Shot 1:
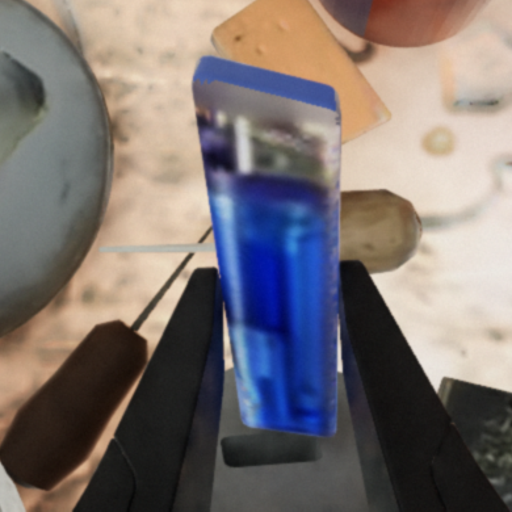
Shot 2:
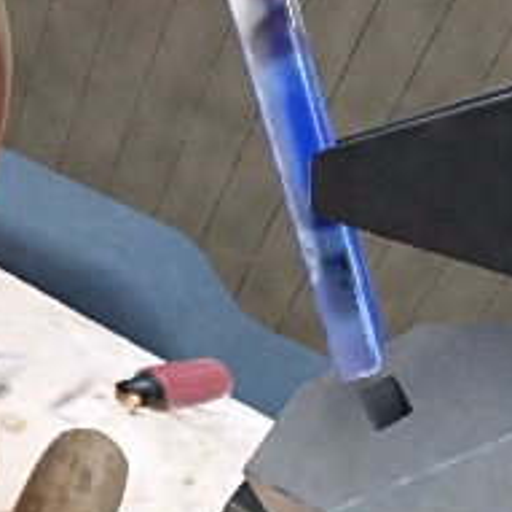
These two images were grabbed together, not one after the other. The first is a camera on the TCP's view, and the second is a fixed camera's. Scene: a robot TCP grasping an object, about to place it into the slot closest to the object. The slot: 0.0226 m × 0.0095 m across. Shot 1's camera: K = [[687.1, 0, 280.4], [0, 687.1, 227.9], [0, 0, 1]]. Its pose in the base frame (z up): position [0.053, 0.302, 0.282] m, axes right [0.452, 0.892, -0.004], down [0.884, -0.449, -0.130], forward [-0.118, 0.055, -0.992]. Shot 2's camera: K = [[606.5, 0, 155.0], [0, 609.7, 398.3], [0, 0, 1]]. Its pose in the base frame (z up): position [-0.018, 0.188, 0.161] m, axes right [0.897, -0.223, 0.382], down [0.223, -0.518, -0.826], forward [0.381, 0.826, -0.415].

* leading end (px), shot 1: [288, 418]
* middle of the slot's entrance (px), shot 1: [270, 448]
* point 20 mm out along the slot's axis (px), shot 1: [263, 377]
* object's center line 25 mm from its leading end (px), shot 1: [283, 340]
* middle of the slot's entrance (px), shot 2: [382, 401]
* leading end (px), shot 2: [363, 362]
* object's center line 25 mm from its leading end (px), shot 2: [333, 254]
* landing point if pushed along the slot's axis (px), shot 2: [380, 393]
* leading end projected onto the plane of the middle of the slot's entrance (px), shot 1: [290, 447]
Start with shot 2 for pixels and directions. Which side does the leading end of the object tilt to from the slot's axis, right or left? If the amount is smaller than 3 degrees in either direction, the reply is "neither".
left
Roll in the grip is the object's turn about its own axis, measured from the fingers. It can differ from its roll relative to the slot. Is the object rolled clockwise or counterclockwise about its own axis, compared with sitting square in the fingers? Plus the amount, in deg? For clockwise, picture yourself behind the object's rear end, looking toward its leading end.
12 degrees clockwise
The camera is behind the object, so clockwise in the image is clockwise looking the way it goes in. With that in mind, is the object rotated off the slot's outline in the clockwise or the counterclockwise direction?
It's rotated off in the clockwise direction.
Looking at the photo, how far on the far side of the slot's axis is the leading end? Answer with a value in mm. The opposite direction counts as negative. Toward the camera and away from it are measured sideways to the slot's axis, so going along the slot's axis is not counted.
4.5
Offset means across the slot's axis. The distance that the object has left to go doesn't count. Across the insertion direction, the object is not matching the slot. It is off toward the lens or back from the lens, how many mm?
Back from the lens, 4.5 mm.
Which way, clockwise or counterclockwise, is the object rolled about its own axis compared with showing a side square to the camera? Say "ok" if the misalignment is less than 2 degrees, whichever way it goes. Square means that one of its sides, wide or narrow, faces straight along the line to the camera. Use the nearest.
clockwise
